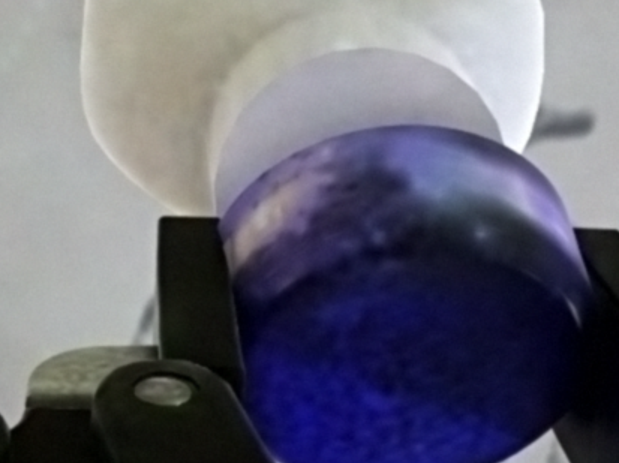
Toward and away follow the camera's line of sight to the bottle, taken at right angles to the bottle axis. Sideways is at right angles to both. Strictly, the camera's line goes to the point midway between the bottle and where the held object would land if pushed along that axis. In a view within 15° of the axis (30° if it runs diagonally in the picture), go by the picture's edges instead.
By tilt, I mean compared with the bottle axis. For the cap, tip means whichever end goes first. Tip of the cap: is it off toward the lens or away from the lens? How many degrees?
Toward the lens, 17.0°
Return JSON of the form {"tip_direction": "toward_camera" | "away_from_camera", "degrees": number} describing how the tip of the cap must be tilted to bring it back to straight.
{"tip_direction": "away_from_camera", "degrees": 17.0}
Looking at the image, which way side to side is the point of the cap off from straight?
Right
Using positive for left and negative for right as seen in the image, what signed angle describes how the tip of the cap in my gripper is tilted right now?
-7.3°
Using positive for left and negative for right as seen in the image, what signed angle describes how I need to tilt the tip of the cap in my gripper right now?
7.3°
